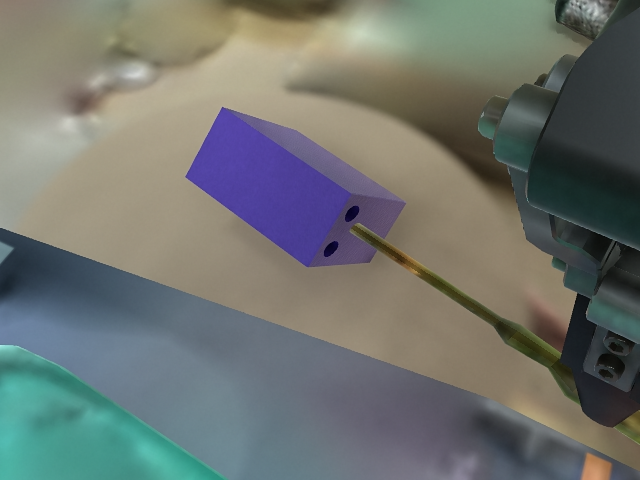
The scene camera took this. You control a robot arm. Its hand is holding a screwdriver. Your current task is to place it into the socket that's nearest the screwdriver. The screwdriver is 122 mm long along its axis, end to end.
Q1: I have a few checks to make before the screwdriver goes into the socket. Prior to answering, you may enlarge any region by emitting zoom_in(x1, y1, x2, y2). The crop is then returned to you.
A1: zoom_in(280, 160, 440, 320)
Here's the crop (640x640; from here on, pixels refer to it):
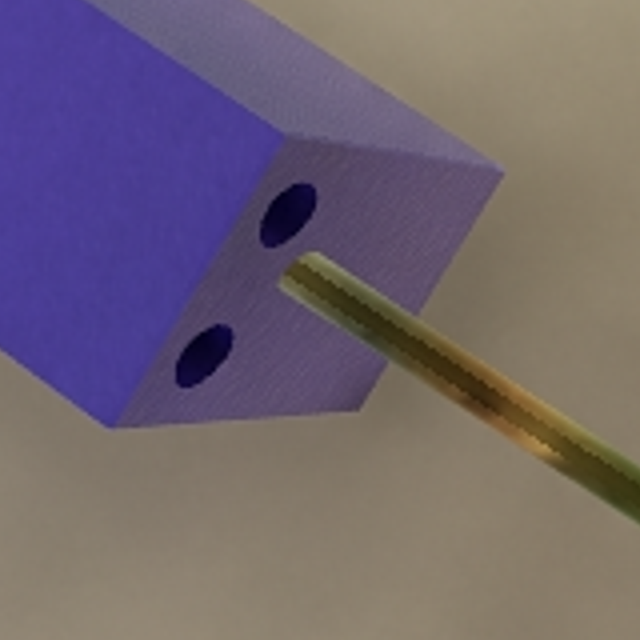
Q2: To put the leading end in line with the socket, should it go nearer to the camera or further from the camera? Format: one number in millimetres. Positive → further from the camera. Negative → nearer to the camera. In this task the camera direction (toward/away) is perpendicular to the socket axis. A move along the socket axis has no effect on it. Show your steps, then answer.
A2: Leading end at (294, 267), socket at (288, 215)
Gap along the axis ≈ 3.3 mm
Pushed straight in, it lands at (257, 242)
Its miss has a component of 9.7 px nearer to the camera
Scale that way ≈ 4.81 px/mm
Offset = 9.7 / 4.81 = 2.0 mm
So: +2.0
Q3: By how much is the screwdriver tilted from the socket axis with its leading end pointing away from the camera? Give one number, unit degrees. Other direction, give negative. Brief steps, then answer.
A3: If it were straight, the screwdriver would be seen about 71° from end-on
It's seen about 78° from end-on
Its back end leans 78 - 71 = 7° further from the camera, so its leading end points nearer to the camera
So: -7
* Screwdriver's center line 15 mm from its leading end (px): (472, 386)
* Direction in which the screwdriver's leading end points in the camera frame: [-0.80, -0.55, 0.24]
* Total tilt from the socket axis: 7 degrees
